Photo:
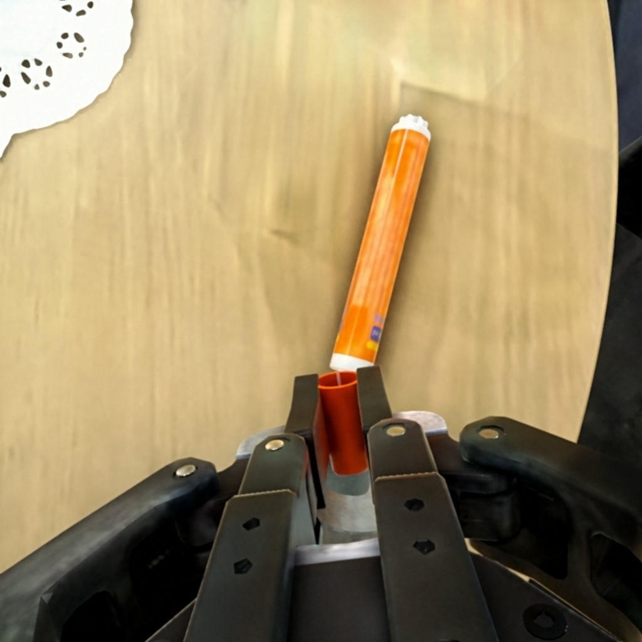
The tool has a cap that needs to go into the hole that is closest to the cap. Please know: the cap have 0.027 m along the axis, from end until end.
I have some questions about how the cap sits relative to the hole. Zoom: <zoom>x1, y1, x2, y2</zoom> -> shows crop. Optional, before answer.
<zoom>270, 380, 470, 580</zoom>
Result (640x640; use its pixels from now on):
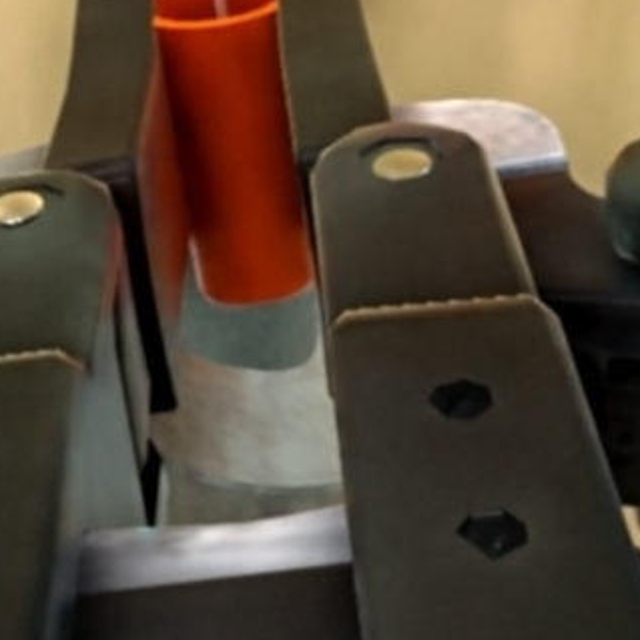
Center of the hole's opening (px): (238, 306)
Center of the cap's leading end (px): (256, 278)
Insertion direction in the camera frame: [-0.22, 0.86, 0.45]
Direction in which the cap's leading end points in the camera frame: [0.15, 0.97, 0.20]
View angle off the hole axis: 48.0 degrees
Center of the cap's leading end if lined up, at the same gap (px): (252, 265)
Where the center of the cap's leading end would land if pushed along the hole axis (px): (242, 320)
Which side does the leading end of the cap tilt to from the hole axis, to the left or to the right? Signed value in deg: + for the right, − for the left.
24.1
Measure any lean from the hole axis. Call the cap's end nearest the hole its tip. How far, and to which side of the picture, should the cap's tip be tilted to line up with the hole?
24.1° to the left
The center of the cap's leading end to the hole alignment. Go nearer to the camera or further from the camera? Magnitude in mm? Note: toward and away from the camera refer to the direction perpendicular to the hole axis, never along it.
1.6 mm further
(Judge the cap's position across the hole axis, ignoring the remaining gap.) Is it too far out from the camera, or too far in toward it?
Too far in toward the camera, 1.6 mm.
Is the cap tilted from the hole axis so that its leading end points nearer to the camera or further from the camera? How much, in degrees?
10.9 degrees nearer
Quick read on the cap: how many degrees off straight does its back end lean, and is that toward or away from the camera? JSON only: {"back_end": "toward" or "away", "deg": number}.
{"back_end": "away", "deg": 10.9}
